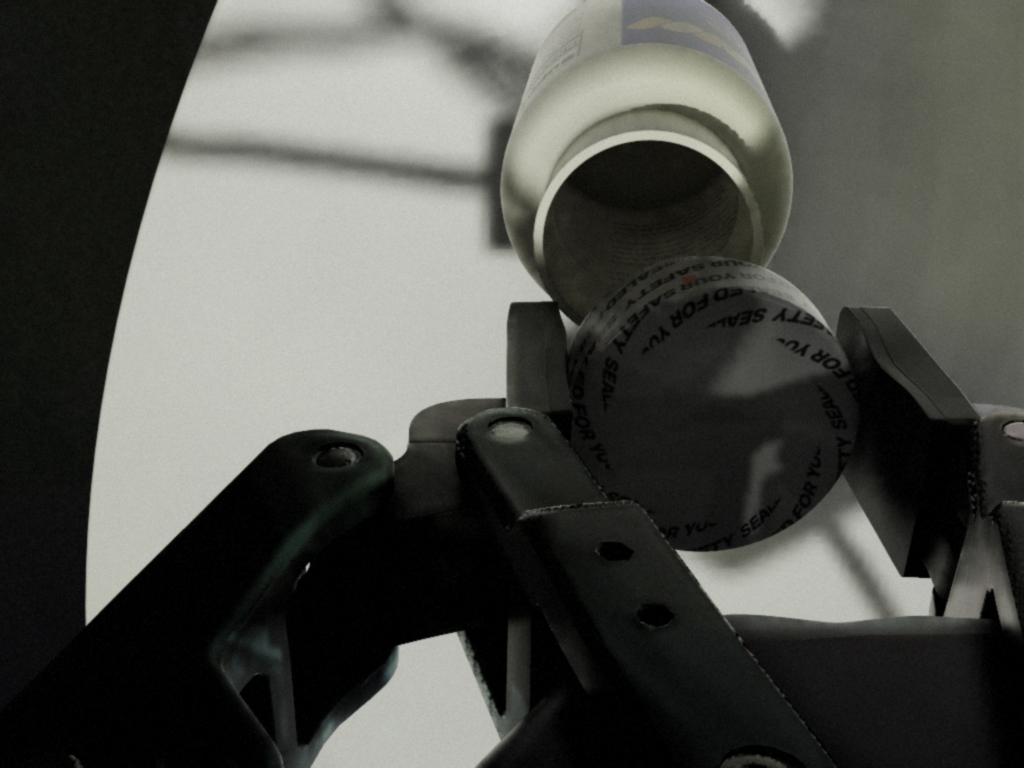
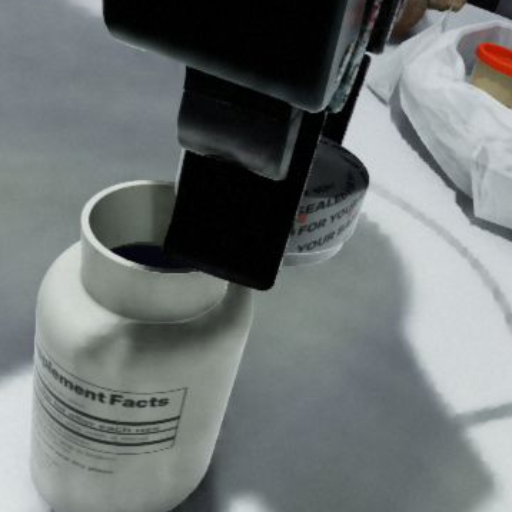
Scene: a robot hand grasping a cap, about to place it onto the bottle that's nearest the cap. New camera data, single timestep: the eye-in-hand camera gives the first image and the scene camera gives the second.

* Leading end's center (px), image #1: [692, 374]
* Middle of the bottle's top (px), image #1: [646, 243]
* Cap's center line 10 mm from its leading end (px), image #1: [704, 404]
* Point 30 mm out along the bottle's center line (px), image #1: [651, 332]
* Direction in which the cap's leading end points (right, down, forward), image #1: [-0.02, -0.42, 0.91]
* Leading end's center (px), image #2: [264, 220]
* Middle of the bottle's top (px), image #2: [167, 221]
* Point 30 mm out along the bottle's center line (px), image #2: [190, 98]
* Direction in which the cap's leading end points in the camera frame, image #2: [-0.32, 0.86, 0.41]
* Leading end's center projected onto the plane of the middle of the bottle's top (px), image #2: [260, 233]
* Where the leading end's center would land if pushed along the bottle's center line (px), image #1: [691, 363]
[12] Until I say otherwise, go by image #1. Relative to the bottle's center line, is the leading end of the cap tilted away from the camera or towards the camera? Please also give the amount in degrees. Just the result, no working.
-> 2 degrees away
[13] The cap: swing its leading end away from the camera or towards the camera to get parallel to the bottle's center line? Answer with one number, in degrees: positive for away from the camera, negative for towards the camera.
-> -2
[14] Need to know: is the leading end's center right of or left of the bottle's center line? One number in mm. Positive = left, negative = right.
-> -5
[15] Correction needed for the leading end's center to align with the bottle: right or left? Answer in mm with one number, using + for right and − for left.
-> -5
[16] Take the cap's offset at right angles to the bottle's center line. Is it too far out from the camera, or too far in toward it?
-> Too far out from the camera, 20 mm.
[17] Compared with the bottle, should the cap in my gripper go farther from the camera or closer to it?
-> It should go closer to the camera.
